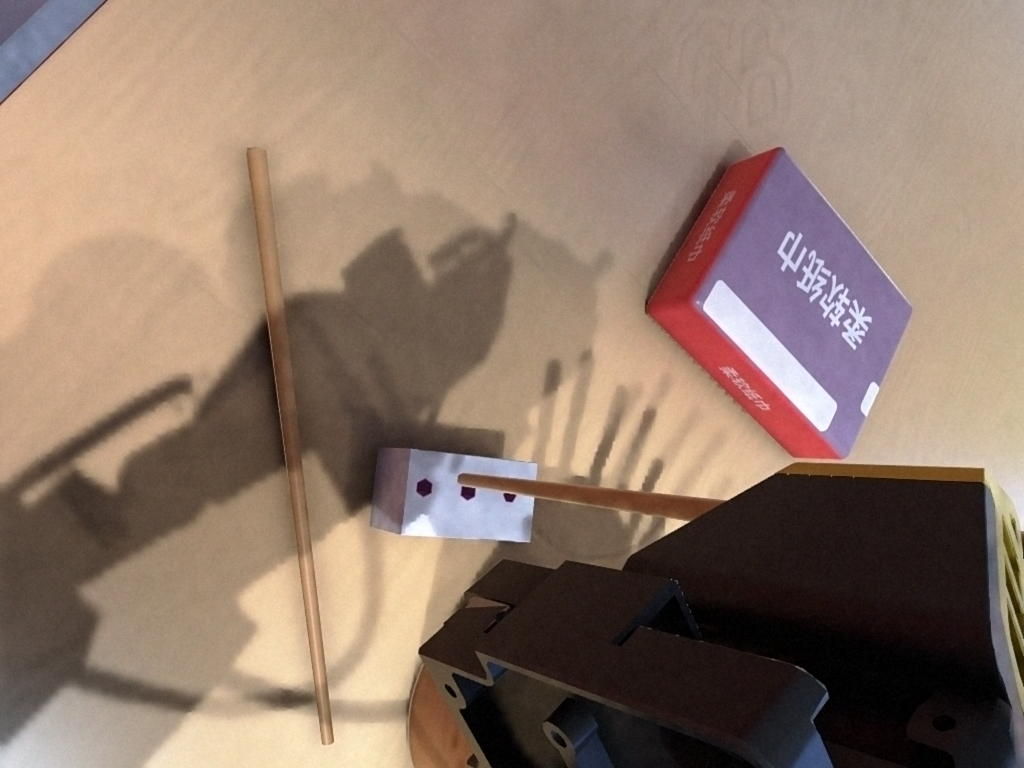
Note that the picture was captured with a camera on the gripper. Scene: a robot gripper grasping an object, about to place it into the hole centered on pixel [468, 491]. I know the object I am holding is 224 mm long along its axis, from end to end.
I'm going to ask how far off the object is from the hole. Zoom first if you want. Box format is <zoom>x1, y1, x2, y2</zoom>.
<zoom>410, 440, 510, 540</zoom>
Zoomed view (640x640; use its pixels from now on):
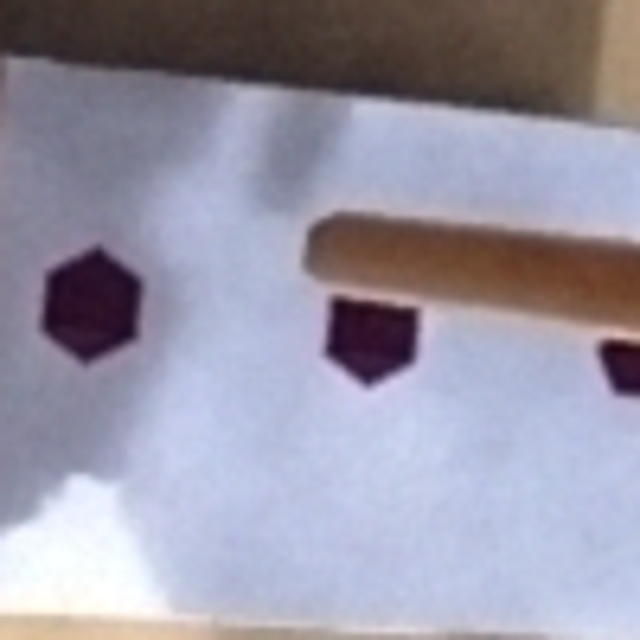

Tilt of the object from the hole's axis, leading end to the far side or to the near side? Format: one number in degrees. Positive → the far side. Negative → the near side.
-4

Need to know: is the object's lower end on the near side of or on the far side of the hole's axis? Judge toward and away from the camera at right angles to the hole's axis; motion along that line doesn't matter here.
Near side

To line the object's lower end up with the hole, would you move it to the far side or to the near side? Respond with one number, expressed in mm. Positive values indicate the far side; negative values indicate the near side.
8.0
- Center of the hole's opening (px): [373, 330]
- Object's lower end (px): [335, 251]
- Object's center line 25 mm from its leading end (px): [578, 283]
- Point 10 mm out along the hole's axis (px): [452, 341]
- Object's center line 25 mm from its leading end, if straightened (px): [548, 275]
